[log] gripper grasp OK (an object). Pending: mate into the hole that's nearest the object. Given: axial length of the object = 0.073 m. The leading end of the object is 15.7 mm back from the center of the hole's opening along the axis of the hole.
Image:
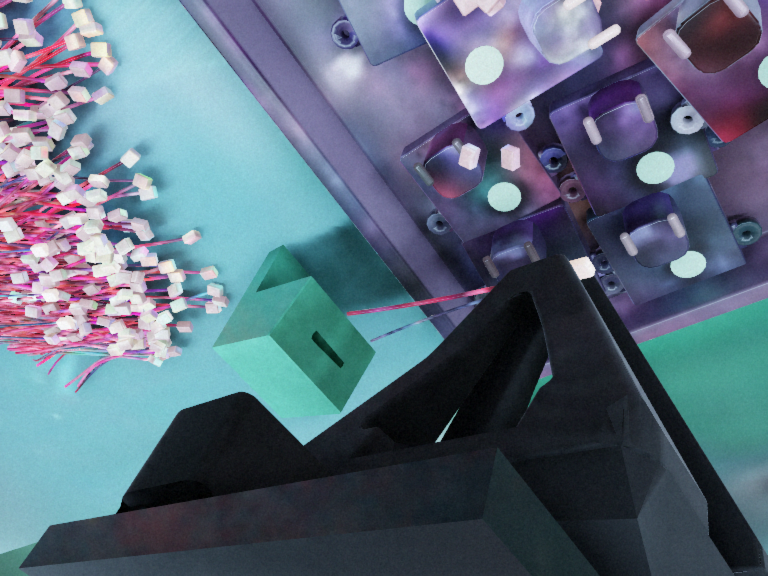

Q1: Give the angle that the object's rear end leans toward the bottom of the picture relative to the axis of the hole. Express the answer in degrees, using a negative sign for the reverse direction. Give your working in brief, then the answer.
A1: Leading end at (359, 327)
50 mm back along its center line: (504, 290)
If it were straight, that would be at (500, 298)
The difference has a component of 7.5 px toward the top of the picture
At about 4.14 px/mm, that's 7.5 / 4.14 = 1.8 mm
Its rear end leans asin(1.8 / 50) = 2° that way, so its leading end points toward the bottom of the picture
=> -2

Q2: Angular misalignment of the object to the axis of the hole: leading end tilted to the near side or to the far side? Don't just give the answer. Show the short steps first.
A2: Leading end at (359, 327)
50 mm back along its center line: (504, 290)
If it were straight, that would be at (500, 298)
The difference has a component of 5.8 px to the far side
At about 2.32 px/mm, that's 5.8 / 2.32 = 2.5 mm
Its rear end leans asin(2.5 / 50) = 3° that way, so its leading end points to the near side
=> near side
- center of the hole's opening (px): (327, 350)
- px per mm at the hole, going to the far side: 2.5
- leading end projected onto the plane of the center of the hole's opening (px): (324, 334)
